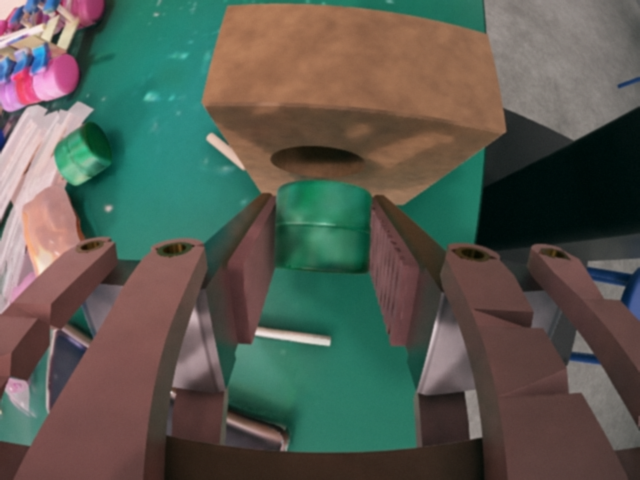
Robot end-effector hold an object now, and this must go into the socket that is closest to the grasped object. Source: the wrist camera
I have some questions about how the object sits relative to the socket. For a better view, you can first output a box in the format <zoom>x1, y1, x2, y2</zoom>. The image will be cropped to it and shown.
<zoom>200, 70, 430, 300</zoom>
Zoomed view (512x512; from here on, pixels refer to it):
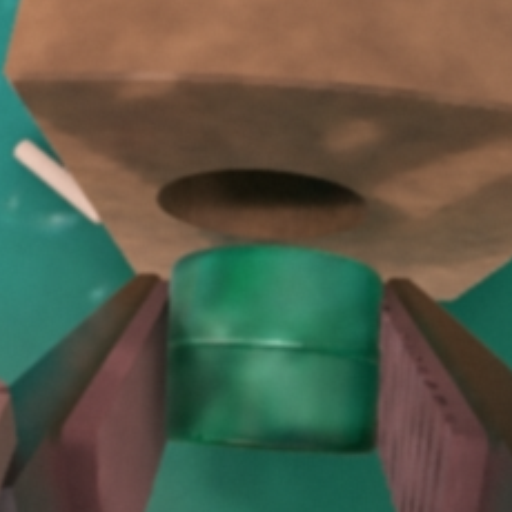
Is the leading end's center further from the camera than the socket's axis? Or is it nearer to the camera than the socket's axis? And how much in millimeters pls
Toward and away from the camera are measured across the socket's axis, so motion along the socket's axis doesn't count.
Nearer, 2.9 mm
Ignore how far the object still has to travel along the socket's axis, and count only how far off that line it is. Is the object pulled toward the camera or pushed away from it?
pulled
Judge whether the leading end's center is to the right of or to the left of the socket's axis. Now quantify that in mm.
Right, 2.8 mm
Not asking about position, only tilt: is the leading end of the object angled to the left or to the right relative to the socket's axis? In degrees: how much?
0°
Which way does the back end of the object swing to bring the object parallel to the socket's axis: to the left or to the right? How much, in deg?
0°
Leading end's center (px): (277, 270)
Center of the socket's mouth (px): (263, 208)
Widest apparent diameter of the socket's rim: 215 px
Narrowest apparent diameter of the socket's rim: 68 px
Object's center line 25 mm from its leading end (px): (266, 438)
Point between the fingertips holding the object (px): (272, 340)
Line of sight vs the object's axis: 77°
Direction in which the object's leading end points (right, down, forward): [0.07, -0.99, 0.08]
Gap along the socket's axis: 10.6 mm
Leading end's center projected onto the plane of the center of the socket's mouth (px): (281, 203)
